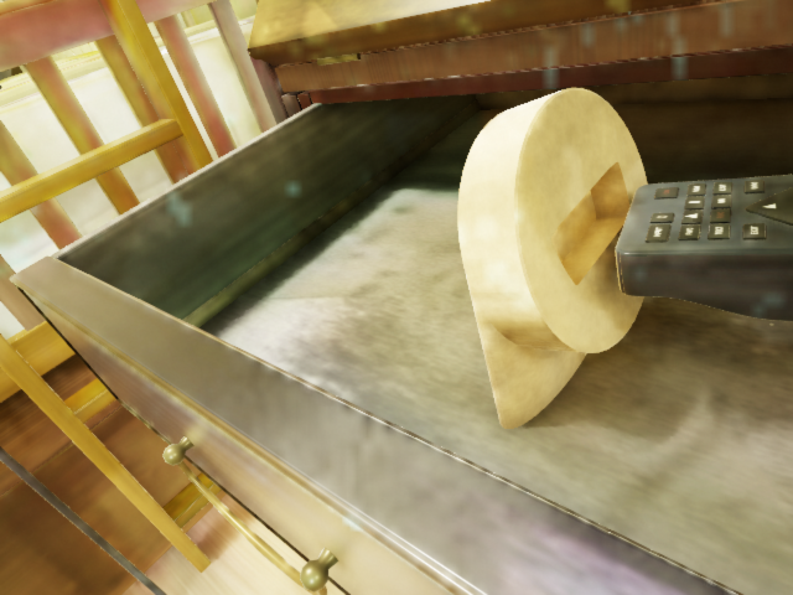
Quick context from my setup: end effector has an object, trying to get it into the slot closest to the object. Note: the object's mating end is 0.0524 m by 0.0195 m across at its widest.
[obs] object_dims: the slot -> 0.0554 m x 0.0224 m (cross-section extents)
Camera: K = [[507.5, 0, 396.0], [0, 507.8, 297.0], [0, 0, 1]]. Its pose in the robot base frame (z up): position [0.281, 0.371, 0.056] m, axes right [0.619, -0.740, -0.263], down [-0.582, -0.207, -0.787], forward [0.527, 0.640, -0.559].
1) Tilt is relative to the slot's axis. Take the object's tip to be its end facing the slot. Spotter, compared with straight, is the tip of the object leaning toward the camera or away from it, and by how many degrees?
Toward the camera, 16°

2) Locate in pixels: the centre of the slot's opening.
(596, 222)

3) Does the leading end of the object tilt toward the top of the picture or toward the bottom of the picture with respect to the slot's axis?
Up

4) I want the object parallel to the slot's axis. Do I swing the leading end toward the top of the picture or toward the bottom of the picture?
Down

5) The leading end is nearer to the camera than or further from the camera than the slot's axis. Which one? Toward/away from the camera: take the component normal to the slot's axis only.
Further

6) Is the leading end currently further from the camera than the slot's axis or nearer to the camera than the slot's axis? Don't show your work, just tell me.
Further

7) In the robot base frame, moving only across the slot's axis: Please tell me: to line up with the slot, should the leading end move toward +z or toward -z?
+z

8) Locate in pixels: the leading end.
(626, 238)

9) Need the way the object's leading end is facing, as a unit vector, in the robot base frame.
[-0.20, 0.98, -0.06]

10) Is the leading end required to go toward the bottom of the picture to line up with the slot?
No

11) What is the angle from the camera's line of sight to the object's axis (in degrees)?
80°

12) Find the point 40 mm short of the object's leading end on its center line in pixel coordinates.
(767, 234)

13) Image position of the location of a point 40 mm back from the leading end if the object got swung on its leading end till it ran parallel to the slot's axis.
(762, 224)

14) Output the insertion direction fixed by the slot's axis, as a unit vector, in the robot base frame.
[0.00, 0.96, -0.27]

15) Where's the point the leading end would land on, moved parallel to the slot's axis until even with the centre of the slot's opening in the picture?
(606, 240)

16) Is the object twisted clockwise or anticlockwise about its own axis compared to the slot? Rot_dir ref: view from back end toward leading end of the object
Clockwise

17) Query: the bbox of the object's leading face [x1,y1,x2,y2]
[611, 187, 637, 290]

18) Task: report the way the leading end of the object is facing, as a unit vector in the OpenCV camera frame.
[-0.83, -0.04, 0.56]
